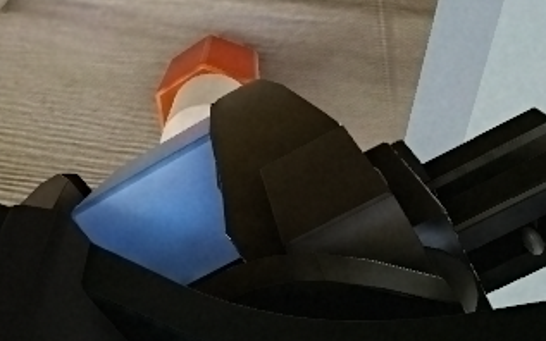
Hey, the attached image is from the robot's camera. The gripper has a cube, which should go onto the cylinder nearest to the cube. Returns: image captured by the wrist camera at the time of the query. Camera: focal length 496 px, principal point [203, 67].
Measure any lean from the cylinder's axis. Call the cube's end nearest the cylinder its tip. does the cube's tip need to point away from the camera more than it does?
no
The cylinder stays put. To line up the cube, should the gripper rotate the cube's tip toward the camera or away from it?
Rotate the tip 14° toward the camera.
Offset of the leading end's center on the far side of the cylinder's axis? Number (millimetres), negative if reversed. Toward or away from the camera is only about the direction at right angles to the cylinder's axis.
-8.9
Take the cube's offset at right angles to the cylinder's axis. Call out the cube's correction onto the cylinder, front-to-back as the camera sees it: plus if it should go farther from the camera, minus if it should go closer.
+8.9 mm
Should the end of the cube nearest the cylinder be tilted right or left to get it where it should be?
left
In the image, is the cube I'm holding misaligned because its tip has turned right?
Yes
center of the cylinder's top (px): [207, 149]
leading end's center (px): [200, 191]
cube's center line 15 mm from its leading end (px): [191, 215]
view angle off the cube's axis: 19 deg
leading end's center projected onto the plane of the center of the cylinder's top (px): [211, 122]
